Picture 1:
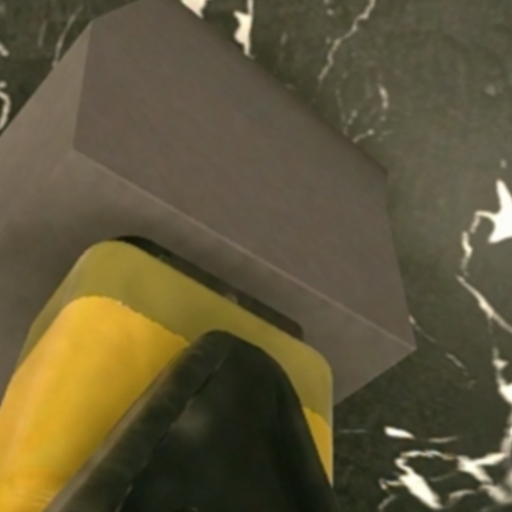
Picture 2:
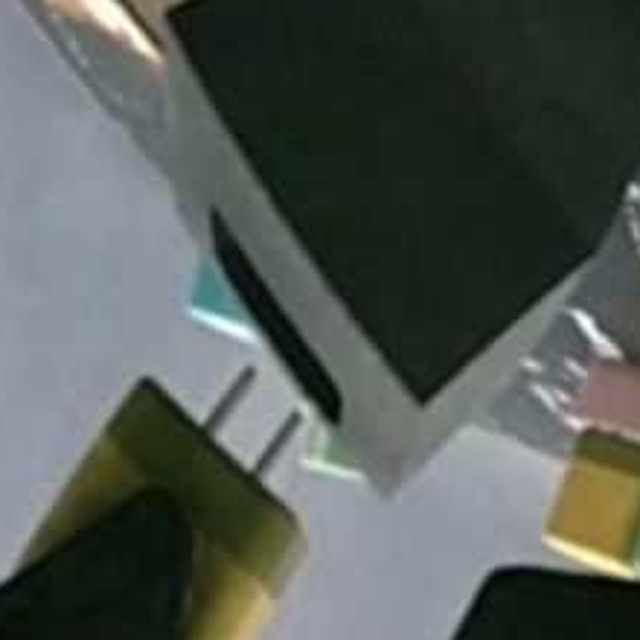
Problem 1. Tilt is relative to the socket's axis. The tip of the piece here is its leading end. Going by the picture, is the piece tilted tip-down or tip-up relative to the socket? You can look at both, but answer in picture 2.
tip-up
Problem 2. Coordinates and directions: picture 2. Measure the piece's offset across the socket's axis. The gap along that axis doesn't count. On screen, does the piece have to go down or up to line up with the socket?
Up
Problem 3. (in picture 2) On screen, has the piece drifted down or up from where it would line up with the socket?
Down
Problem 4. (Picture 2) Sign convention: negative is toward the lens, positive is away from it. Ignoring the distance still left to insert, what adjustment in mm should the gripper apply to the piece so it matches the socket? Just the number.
-12
